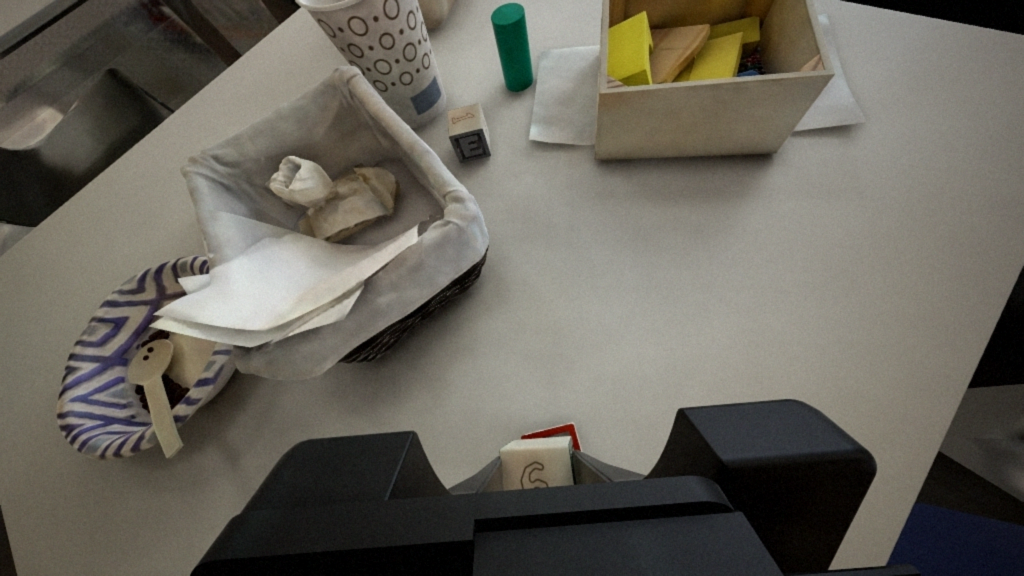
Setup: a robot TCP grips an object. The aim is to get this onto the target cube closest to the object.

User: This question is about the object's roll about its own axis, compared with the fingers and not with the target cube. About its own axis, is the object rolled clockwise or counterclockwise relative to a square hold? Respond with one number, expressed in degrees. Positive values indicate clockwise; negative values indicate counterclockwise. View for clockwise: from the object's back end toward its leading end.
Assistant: -1
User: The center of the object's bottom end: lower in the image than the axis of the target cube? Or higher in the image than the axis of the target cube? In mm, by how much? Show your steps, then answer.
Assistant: Leading end at (546, 470), target cube at (554, 459)
Gap along the axis ≈ 8.0 mm
Pushed straight on, it lands at (547, 467)
Its miss has a component of 8.5 px toward the bottom of the picture
Scale that way ≈ 2.16 px/mm
Offset = 8.5 / 2.16 = 3.9 mm
=> Lower, 3.9 mm
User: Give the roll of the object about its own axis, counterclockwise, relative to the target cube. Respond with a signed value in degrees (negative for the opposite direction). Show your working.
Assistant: Across its leading end, its midline runs from (516, 471) to (576, 468)
Matched to the target cube, that would run from (517, 476) to (575, 463)
So it's rolled about 8° clockwise
=> -8
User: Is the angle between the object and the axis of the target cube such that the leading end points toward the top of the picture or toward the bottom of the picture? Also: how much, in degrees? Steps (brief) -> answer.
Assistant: Leading end at (546, 470)
30 mm back along its center line: (537, 486)
If it were straight, that would be at (539, 480)
The difference has a component of 5.9 px toward the bottom of the picture
At about 2.79 px/mm, that's 5.9 / 2.79 = 2.1 mm
Its back end leans asin(2.1 / 30) = 4° that way, so its leading end points toward the top of the picture
=> Up, 4°
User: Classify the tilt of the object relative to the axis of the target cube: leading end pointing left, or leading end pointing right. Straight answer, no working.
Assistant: Right
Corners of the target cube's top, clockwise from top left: (520, 435), (573, 422), (591, 485), (533, 498)
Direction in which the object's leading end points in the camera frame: [0.21, 0.29, 0.93]
